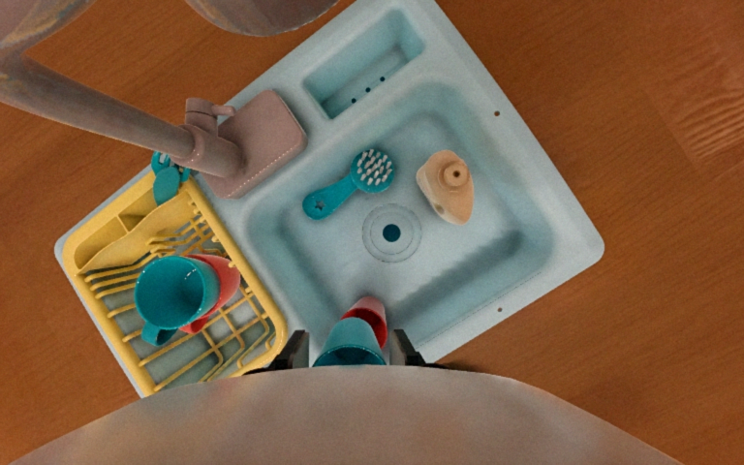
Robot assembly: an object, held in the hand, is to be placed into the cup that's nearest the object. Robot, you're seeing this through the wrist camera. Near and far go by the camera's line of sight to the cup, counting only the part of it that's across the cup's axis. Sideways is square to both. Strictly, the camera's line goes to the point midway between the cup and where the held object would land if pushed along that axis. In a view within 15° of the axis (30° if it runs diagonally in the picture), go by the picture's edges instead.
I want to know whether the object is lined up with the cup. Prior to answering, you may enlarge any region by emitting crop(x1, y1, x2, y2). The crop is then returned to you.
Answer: crop(280, 280, 410, 410)
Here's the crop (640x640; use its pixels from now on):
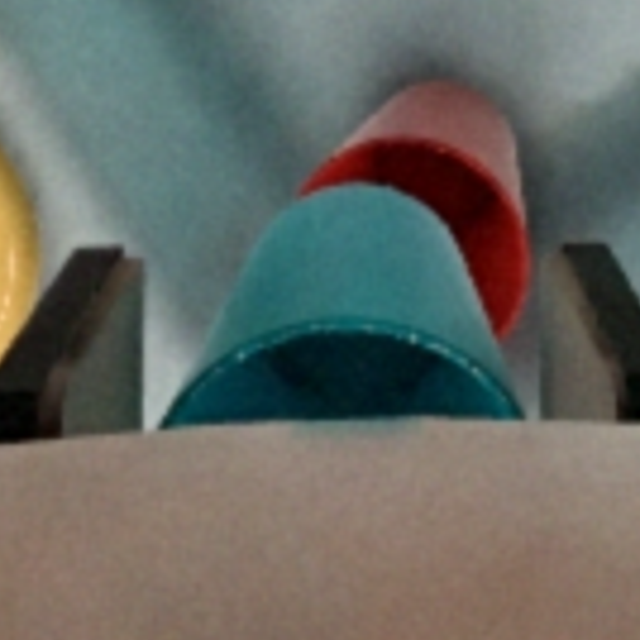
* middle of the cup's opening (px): (404, 259)
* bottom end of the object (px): (355, 293)
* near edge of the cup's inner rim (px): (445, 152)
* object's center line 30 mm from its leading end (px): (349, 404)
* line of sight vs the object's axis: 23.7°
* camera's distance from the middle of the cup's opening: 23.7 cm
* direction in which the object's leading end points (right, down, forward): [-0.05, -0.04, 1.00]
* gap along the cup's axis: 38 mm
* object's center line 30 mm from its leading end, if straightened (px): (309, 404)
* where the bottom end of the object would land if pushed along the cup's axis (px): (396, 195)
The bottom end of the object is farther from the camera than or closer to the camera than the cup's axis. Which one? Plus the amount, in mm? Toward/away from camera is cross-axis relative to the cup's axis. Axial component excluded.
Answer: closer, 10 mm
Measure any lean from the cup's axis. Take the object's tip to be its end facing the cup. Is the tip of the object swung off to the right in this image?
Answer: No.
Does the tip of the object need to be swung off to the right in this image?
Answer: Yes.
